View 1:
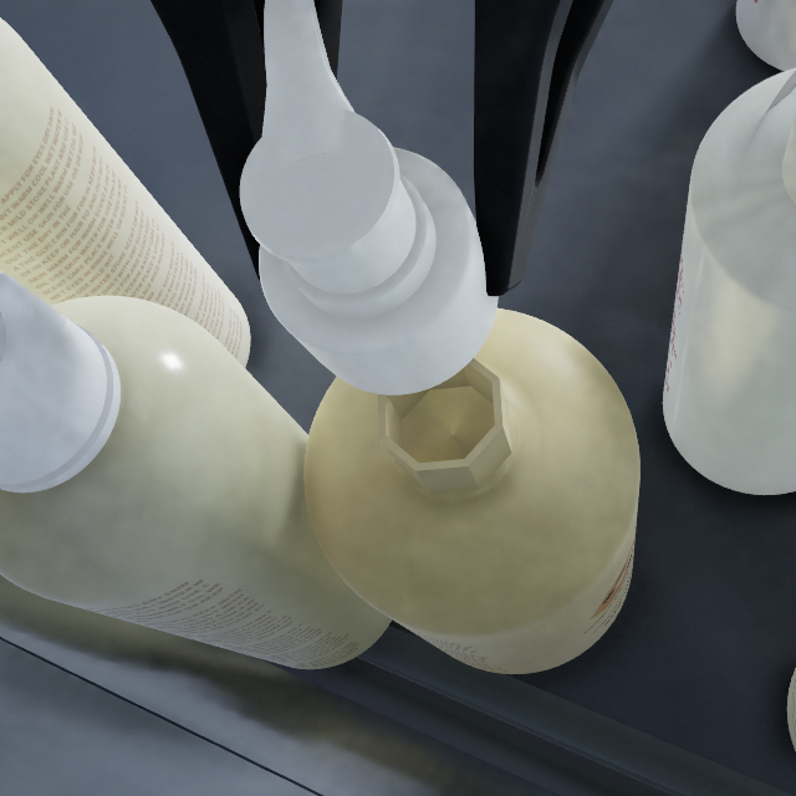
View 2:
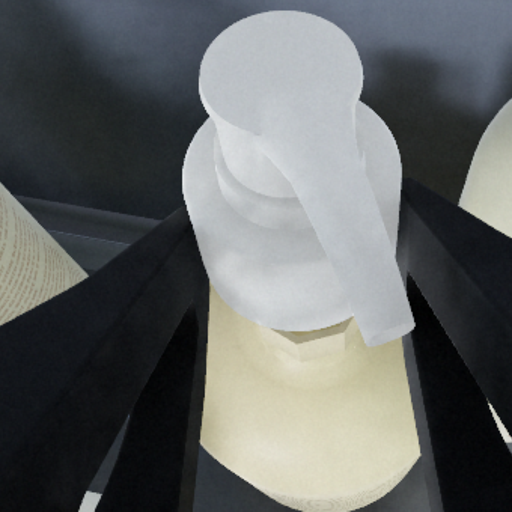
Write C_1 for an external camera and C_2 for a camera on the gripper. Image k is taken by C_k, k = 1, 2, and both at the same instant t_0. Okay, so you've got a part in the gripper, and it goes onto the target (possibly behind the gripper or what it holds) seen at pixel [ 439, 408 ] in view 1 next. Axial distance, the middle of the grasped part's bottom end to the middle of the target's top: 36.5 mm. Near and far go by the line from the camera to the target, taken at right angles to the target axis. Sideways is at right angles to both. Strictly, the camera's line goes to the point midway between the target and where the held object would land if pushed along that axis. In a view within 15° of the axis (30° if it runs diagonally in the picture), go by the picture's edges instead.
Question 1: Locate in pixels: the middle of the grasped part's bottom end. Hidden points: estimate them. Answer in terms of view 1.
(398, 297)
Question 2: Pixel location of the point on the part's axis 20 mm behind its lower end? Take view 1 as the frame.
(362, 247)
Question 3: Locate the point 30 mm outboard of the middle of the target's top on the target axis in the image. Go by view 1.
(406, 344)
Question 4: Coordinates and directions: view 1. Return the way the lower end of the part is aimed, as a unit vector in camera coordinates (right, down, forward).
[0.23, 0.22, 0.95]
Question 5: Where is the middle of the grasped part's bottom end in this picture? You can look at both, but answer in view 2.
(299, 238)
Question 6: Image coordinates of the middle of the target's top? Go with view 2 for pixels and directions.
(306, 282)
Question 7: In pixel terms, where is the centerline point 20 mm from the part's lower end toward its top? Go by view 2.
(291, 166)
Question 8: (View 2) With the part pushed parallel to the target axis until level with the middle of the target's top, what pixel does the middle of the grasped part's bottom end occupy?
(310, 305)
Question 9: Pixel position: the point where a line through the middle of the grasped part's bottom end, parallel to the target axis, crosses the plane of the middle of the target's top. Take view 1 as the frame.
(439, 384)
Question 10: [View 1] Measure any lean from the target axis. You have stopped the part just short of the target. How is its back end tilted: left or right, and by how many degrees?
Left, 4°
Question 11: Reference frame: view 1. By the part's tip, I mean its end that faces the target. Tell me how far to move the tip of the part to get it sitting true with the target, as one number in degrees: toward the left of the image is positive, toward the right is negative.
4°
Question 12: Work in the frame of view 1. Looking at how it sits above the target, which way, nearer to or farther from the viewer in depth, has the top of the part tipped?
Toward the viewer
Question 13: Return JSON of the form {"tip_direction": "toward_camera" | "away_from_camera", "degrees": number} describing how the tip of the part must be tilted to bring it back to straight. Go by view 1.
{"tip_direction": "toward_camera", "degrees": 5}
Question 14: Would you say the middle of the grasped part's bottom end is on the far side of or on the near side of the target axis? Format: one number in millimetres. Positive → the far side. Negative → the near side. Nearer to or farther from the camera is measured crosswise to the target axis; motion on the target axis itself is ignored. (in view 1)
4.3
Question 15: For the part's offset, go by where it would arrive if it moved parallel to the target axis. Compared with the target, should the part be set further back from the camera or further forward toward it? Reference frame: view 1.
Further forward
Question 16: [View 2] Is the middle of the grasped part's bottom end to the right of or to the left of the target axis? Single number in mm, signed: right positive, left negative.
0.1
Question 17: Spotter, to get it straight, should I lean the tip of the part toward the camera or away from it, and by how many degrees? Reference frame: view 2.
Away from the camera, 7°
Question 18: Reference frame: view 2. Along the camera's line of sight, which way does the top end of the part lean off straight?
Away from the camera
